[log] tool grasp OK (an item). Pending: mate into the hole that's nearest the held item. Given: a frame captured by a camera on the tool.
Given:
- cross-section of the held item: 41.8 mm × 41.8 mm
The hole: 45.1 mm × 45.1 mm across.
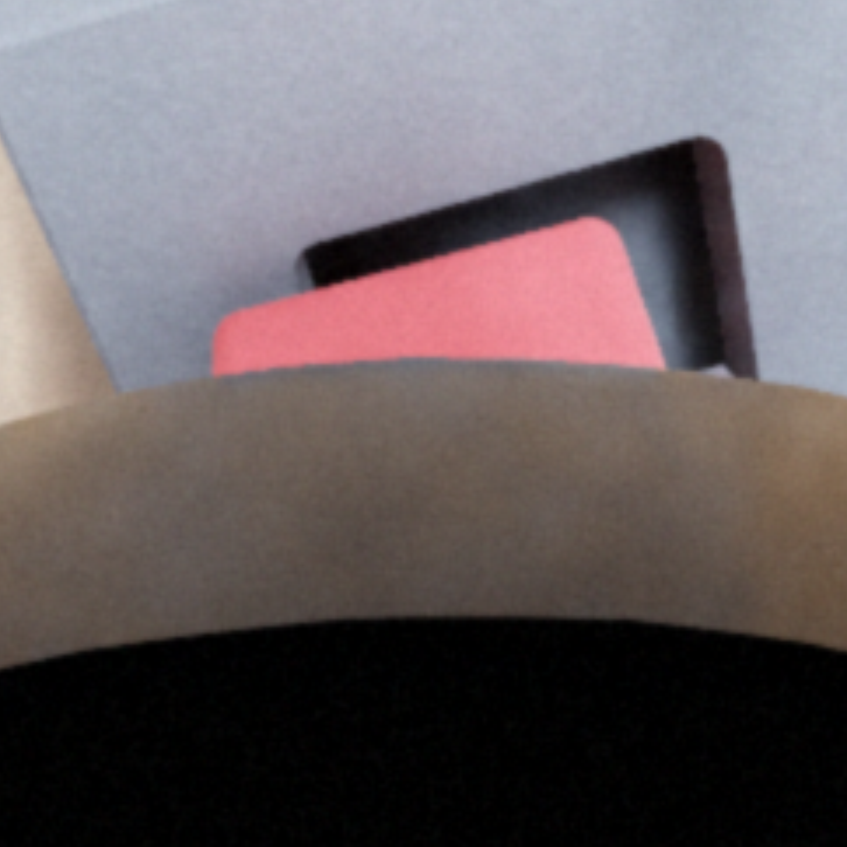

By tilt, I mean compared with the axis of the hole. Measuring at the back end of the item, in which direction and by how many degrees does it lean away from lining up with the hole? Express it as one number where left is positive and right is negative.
+3°
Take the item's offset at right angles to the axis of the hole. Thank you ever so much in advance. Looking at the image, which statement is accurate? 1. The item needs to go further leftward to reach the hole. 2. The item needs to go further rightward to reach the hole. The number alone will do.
2
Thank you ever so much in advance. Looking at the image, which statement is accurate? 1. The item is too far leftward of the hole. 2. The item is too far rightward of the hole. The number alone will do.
1
